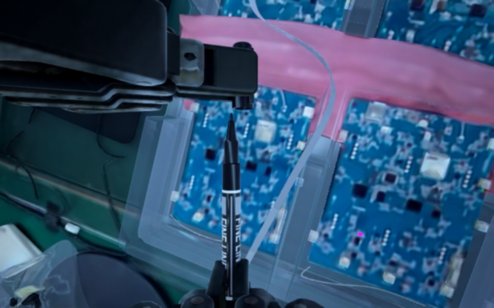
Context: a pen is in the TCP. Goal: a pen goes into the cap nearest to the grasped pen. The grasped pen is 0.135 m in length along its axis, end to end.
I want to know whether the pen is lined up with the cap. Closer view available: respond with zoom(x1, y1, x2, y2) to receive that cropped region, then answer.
zoom(180, 80, 280, 180)
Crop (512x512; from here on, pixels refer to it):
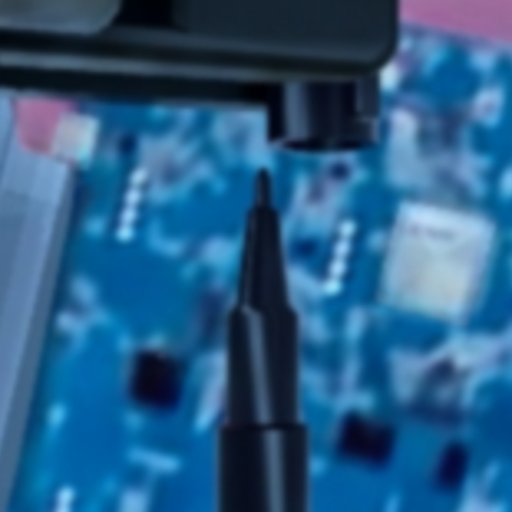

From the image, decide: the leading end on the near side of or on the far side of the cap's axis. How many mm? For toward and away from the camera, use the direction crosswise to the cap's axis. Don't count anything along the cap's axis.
Far side, 4.7 mm

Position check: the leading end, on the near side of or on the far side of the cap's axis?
Far side
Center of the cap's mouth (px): [321, 144]
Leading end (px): [263, 167]
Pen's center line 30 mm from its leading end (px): [262, 460]
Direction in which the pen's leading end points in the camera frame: [0.00, -1.00, -0.04]
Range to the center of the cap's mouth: 14.3 cm
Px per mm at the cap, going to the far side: 1.6
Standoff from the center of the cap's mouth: 1.7 mm
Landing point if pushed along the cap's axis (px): [263, 150]
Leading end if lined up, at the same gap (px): [321, 161]
